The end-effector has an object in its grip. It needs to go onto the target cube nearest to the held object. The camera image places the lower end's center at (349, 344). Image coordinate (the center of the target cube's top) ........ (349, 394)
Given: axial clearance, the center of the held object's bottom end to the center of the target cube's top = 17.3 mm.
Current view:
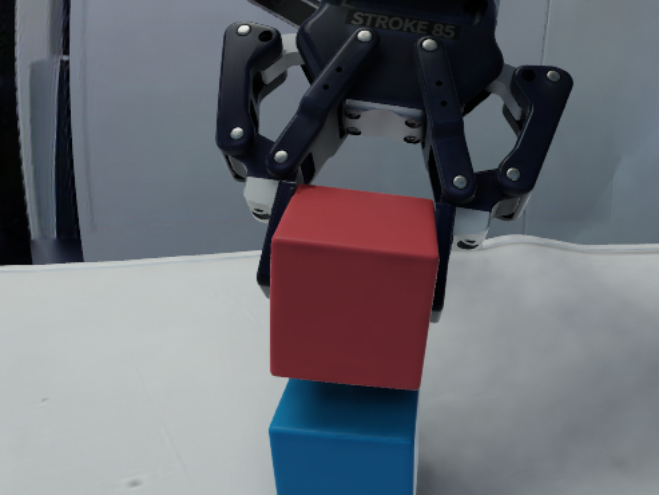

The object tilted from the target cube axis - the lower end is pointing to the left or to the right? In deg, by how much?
left, 4.0°
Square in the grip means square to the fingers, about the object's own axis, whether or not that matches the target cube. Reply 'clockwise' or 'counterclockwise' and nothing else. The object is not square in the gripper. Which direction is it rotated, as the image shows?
counterclockwise
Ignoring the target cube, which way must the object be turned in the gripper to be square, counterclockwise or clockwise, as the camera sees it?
It must be turned clockwise in the gripper.
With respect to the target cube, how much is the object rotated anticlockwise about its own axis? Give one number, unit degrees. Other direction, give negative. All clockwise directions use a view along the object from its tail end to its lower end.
+5.0
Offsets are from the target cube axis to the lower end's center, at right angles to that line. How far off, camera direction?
5 mm too far from the camera.
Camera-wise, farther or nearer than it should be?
Farther
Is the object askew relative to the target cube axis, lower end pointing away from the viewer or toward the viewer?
away
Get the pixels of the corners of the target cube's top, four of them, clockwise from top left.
(298, 354), (421, 364), (414, 440), (266, 427)
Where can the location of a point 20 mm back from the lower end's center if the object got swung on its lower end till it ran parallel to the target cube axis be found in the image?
(349, 293)
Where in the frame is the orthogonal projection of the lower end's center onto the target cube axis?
(348, 352)
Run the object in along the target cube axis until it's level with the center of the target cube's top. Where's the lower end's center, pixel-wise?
(350, 386)
